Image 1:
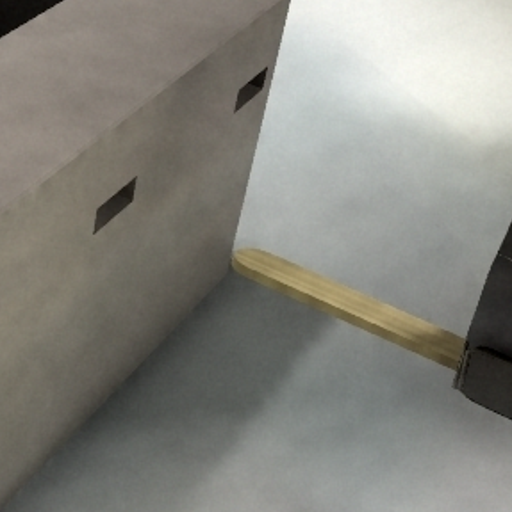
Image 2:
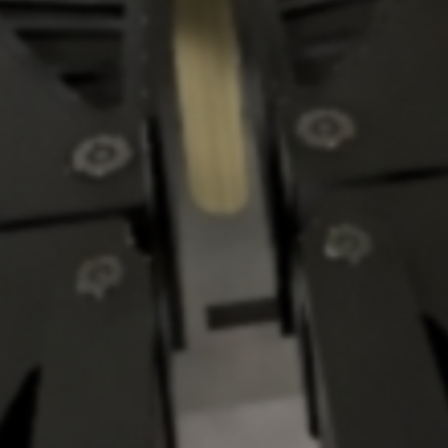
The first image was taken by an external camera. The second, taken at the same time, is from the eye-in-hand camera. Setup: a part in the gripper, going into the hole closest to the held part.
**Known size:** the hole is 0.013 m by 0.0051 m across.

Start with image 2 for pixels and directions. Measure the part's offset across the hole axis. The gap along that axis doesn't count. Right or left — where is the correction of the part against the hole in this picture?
Right

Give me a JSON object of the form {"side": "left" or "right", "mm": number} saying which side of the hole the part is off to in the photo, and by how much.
{"side": "left", "mm": 1.6}

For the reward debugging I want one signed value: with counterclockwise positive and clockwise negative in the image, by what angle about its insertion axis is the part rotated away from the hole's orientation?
-14°

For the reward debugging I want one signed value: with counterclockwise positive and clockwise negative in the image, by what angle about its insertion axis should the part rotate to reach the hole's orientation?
14°
